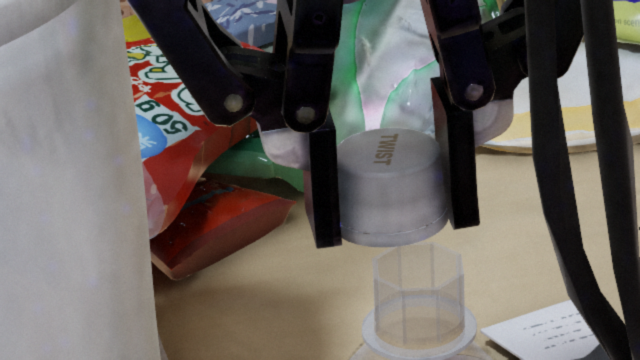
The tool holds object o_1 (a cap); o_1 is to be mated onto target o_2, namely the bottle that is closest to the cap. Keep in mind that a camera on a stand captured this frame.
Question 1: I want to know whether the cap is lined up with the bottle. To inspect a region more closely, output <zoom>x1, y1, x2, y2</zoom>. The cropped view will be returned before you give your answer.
<zoom>230, 90, 500, 360</zoom>
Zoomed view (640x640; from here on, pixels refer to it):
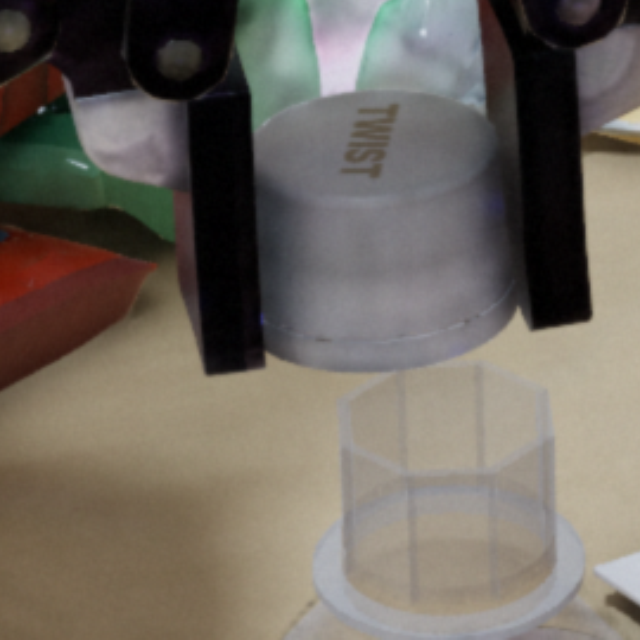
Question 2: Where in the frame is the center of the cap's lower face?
(380, 307)
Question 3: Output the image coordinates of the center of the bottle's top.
(445, 416)
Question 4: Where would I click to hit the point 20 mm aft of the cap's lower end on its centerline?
(368, 153)
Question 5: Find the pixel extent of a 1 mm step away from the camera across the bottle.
4.6
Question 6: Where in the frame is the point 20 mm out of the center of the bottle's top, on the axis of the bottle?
(440, 270)
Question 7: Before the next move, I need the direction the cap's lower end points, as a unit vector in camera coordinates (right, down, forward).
[0.08, 0.89, 0.45]
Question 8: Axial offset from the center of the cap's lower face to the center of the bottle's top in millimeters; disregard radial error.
13.8 mm
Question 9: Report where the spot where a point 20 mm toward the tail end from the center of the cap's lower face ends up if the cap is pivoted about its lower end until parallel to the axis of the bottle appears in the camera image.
(375, 157)
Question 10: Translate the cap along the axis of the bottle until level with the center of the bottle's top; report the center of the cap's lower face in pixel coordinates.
(384, 407)
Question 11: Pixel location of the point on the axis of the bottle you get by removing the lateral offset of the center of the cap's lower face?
(442, 316)
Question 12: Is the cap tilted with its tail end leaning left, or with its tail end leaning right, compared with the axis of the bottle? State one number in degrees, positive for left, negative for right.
2
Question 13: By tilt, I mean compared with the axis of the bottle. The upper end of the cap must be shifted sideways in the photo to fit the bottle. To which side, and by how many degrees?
Right, 2°
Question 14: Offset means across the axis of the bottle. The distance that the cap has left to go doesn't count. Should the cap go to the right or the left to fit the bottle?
It should go to the right.
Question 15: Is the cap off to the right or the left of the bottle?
It's off to the left.
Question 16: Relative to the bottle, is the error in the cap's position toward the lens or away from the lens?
Away from the lens
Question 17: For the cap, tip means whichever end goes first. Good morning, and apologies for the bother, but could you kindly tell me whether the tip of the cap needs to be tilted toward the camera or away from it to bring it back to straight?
Away
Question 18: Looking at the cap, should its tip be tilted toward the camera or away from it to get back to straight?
away
